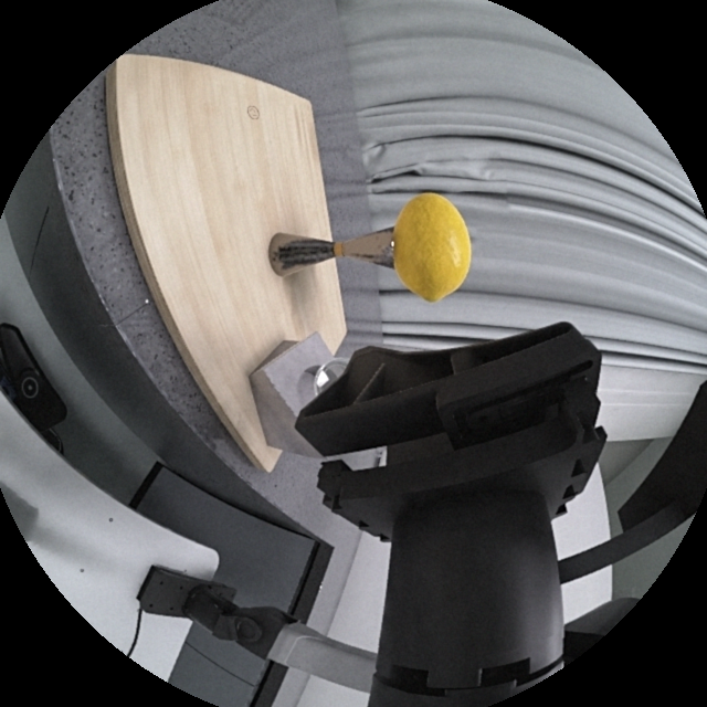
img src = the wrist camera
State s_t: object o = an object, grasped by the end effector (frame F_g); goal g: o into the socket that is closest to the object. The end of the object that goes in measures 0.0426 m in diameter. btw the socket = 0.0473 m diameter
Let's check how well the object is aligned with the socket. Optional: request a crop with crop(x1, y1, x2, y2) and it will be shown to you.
crop(290, 320, 410, 440)
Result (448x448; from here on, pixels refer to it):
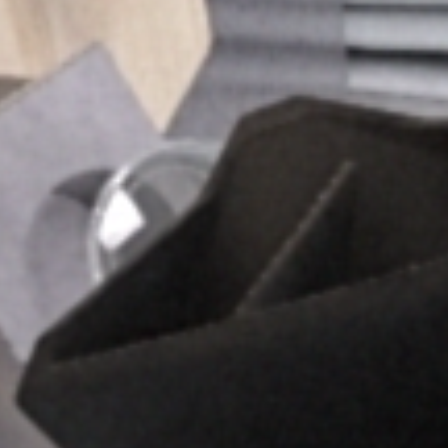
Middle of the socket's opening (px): [115, 269]
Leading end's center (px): [171, 239]
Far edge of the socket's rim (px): [192, 249]
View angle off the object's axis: 35.0°
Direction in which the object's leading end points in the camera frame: [-0.61, -0.04, 0.79]
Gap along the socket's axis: 24.1 mm
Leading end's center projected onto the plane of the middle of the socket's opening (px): [106, 257]
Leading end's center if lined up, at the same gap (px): [180, 253]

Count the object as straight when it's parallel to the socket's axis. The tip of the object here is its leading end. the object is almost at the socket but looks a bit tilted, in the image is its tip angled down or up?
its tip is angled up.

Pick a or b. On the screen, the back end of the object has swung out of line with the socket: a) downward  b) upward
a

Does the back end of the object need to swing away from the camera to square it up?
Yes

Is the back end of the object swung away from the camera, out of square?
No
